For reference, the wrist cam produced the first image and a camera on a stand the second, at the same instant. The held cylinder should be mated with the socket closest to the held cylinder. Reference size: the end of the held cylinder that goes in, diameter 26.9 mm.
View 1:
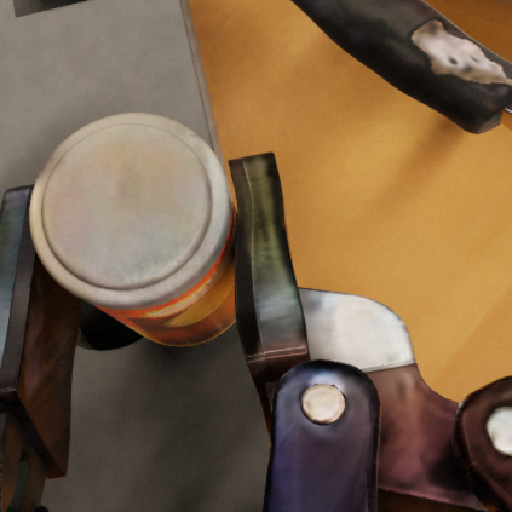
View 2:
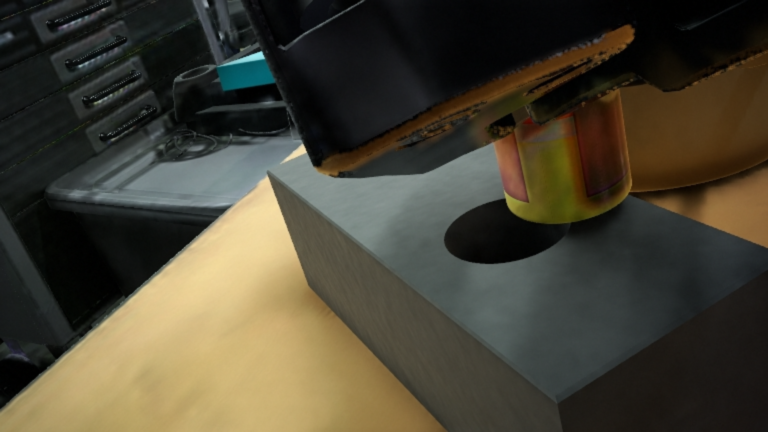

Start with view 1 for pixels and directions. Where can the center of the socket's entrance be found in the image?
(104, 277)
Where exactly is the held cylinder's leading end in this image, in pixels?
(182, 274)
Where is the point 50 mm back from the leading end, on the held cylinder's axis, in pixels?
(125, 203)
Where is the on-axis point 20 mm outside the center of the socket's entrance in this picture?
(77, 257)
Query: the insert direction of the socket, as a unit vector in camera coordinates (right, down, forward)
[0.11, 0.29, 0.95]
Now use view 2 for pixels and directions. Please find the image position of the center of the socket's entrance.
(506, 228)
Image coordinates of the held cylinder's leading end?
(568, 194)
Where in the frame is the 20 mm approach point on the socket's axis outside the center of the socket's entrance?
(488, 145)
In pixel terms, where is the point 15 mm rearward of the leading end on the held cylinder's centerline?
(557, 131)
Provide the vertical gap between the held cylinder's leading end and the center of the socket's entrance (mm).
2.5 mm
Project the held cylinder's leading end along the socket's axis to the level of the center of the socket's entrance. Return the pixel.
(569, 203)
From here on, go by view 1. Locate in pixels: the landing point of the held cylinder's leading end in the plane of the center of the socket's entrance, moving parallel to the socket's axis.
(184, 276)
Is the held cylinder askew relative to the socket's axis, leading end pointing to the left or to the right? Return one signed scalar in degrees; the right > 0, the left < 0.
1
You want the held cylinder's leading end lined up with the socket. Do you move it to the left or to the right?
left
